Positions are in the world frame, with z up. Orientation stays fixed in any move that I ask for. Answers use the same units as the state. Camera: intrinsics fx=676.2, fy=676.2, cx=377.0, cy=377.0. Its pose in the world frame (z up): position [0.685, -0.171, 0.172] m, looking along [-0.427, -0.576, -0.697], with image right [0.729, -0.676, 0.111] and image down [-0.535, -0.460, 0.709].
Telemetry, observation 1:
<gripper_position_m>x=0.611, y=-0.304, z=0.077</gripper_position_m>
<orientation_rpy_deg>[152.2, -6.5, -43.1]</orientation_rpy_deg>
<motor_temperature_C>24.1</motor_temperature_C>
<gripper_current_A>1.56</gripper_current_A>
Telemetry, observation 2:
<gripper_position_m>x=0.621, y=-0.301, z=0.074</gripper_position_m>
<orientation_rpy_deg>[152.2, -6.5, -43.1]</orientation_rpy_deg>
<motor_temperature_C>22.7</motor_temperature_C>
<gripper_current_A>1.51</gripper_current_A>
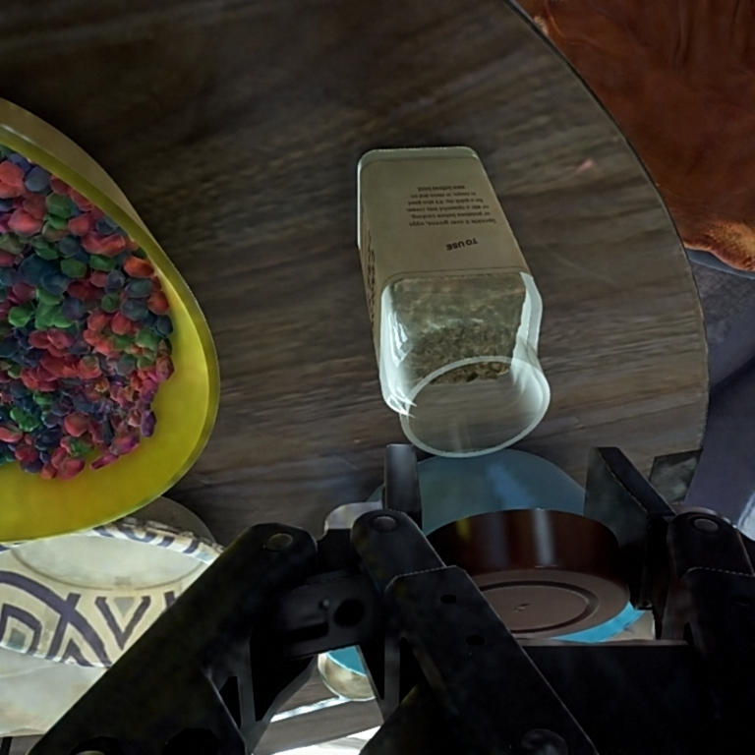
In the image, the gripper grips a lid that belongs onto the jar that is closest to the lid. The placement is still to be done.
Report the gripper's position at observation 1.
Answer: x=0.611, y=-0.304, z=0.077
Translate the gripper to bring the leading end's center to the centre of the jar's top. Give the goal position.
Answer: x=0.624, y=-0.296, z=0.036
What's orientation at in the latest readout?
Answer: [152.2, -6.5, -43.1]
